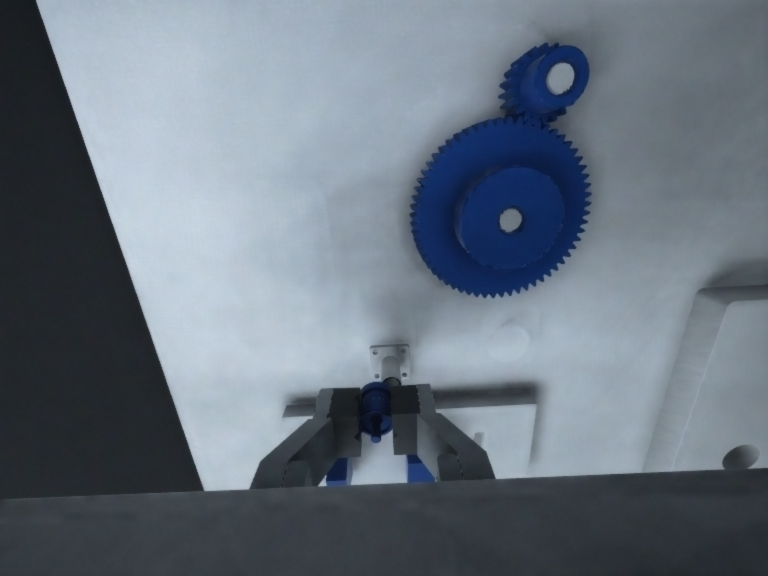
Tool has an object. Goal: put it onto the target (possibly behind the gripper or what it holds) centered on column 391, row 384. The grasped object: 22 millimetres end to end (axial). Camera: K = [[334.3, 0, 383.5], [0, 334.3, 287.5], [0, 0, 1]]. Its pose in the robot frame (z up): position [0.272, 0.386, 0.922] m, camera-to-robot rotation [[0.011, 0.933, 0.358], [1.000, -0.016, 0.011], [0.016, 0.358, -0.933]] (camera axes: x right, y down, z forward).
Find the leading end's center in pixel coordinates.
(376, 395)

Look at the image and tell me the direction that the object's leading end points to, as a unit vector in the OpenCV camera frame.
[-0.01, -0.39, 0.92]

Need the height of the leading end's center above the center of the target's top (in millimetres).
4 mm

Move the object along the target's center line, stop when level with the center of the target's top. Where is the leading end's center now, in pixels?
(376, 387)

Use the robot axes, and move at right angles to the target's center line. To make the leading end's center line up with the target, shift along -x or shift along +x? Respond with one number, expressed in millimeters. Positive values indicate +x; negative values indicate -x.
-1

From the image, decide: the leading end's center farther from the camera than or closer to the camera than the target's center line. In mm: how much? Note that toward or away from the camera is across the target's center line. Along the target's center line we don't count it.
Farther, 1 mm

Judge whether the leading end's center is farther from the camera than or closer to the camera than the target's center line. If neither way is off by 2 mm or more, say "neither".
neither

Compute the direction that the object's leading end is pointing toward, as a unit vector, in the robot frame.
[-0.03, 0.01, -1.00]

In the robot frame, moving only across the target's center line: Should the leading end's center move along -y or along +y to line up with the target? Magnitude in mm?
+y, 6 mm

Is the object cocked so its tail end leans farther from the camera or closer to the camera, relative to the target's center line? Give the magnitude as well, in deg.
Farther, 2°

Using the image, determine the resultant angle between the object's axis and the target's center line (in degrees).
2°
